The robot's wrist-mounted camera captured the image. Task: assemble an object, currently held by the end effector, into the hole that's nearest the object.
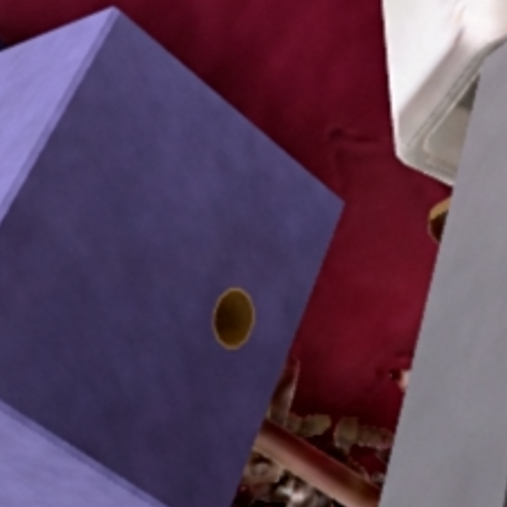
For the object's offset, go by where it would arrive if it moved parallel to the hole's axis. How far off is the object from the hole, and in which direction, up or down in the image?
2.9 mm up

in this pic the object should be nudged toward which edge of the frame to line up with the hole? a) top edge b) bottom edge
b

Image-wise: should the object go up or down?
Down

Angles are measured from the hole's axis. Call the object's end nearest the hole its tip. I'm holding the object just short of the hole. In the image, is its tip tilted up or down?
Down

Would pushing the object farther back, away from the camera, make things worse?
Yes

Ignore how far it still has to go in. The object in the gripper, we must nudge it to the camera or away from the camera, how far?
To the camera, 5.9 mm.

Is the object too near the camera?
No
